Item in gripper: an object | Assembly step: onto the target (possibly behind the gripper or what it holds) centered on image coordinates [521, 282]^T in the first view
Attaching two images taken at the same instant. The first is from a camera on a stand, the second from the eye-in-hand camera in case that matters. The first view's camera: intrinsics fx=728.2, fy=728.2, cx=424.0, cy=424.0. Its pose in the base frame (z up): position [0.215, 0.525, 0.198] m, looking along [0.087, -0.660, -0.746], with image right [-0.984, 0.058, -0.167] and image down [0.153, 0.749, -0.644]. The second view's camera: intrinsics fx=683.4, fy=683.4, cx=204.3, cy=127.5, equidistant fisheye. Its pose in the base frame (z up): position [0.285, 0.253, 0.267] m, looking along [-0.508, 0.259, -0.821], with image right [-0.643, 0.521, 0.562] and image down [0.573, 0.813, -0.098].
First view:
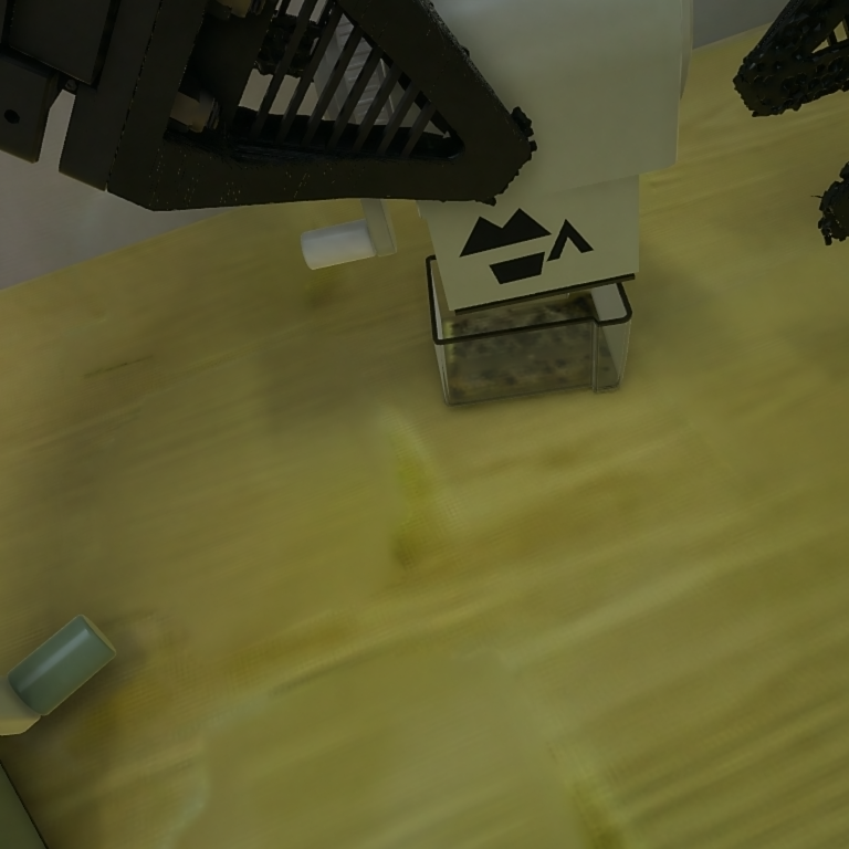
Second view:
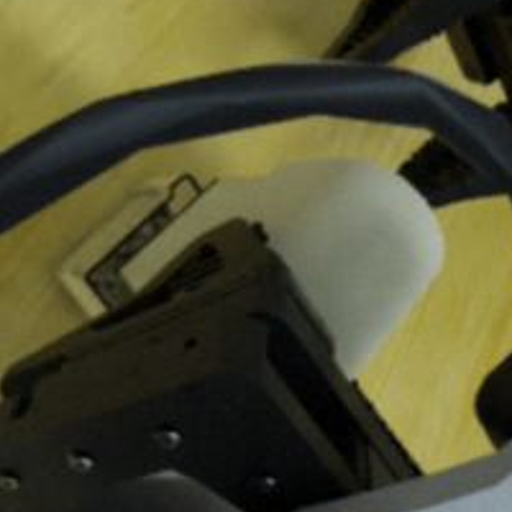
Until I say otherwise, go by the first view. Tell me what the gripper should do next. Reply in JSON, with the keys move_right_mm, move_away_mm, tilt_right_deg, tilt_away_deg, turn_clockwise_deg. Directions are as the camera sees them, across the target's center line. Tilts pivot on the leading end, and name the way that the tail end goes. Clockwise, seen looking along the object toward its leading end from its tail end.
{"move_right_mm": -3.1, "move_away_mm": 3.3, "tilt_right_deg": 3, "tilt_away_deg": 0, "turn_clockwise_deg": 0}
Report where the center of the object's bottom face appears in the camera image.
[529, 243]
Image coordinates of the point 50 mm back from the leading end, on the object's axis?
[505, 64]
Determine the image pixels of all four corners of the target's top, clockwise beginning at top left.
[423, 251], [599, 220], [637, 317], [433, 351]
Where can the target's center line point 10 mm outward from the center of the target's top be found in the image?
[519, 254]
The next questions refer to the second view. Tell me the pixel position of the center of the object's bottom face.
[207, 275]
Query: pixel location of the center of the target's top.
[172, 269]
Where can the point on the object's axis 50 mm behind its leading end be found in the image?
[301, 292]
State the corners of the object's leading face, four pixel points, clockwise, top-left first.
[116, 268], [218, 176], [286, 279], [197, 373]
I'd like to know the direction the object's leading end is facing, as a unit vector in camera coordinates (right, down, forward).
[-0.53, 0.08, 0.85]
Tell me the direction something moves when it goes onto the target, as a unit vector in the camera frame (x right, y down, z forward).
[-0.56, 0.10, 0.82]
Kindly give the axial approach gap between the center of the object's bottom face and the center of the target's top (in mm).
15.8 mm
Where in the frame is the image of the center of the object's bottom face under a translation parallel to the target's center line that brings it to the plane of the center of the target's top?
[183, 271]
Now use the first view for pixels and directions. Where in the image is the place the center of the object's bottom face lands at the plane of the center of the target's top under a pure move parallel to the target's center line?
[532, 288]
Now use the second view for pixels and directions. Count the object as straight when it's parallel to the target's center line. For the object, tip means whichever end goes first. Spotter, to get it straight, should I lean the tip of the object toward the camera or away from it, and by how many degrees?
Toward the camera, 2.3°
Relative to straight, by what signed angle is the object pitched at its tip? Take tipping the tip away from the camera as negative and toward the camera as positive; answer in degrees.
-2.3°
